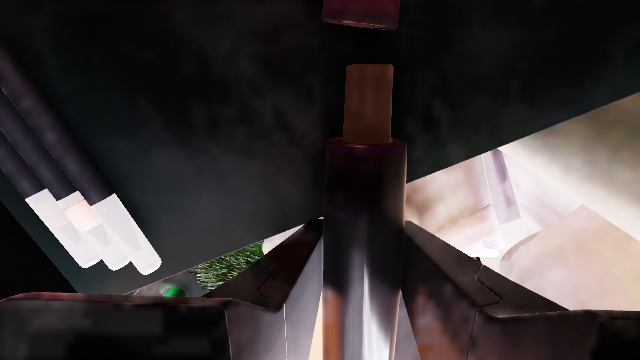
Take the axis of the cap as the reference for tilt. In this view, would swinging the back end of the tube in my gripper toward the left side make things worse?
No
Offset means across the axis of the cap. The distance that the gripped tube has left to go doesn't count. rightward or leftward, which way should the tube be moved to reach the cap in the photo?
leftward
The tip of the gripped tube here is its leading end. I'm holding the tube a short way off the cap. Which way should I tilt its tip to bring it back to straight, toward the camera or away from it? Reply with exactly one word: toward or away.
toward
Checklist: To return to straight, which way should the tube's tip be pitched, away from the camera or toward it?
The tip should be pitched 4.7° toward the camera.
